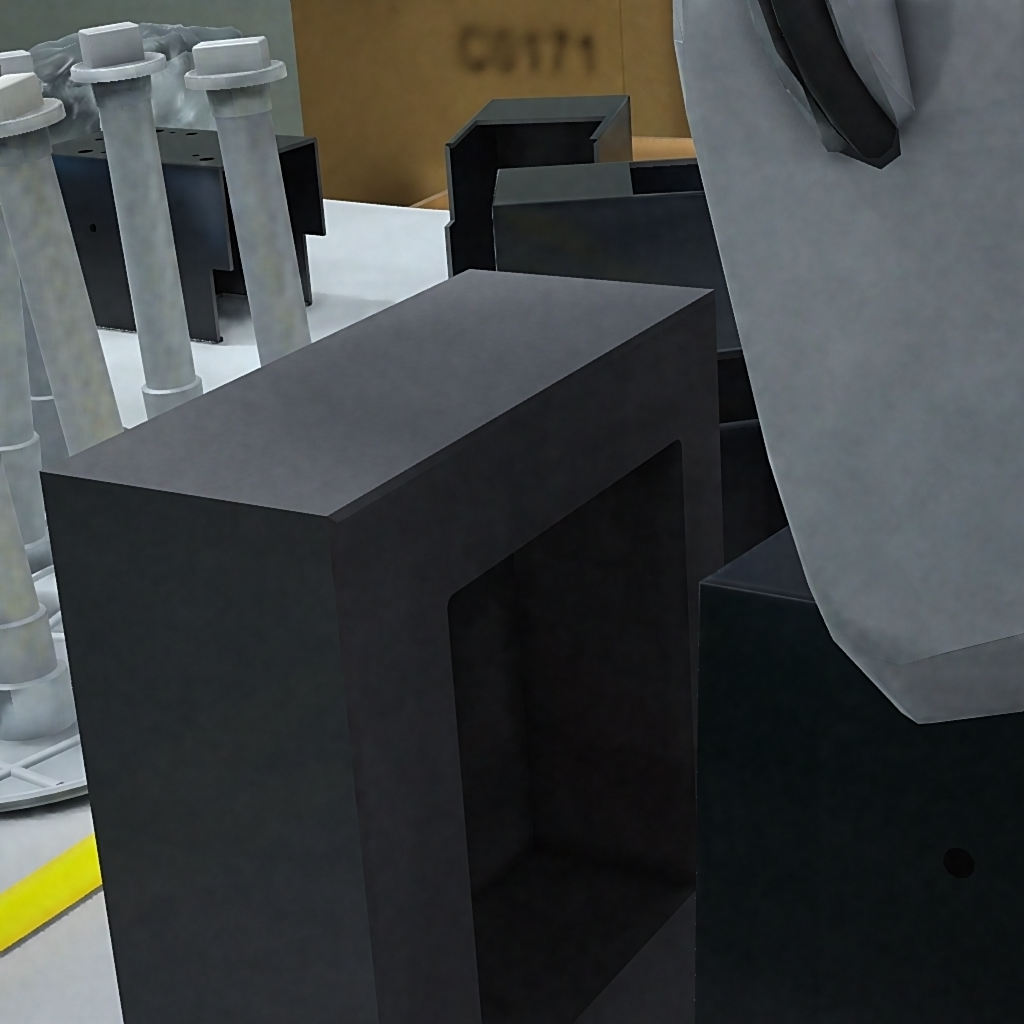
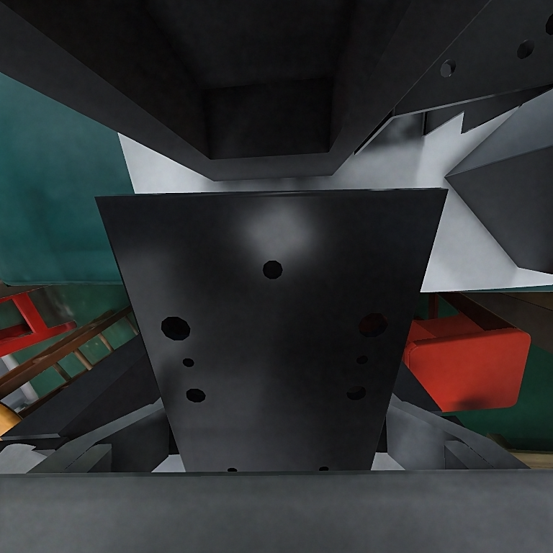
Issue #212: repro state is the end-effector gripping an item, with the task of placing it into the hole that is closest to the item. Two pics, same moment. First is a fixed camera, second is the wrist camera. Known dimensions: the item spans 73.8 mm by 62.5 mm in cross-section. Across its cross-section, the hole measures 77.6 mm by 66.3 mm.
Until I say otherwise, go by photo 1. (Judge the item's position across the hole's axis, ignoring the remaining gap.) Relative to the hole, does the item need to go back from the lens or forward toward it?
Forward toward the lens, 4.5 mm.
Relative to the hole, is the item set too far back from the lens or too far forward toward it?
Too far back from the lens, 4.5 mm.
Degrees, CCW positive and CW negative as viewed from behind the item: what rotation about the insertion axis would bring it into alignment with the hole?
4.8°
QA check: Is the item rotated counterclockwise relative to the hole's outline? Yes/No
No
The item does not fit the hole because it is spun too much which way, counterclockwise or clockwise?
clockwise
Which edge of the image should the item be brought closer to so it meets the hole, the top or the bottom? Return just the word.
bottom
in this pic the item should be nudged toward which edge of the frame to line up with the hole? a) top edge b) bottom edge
b
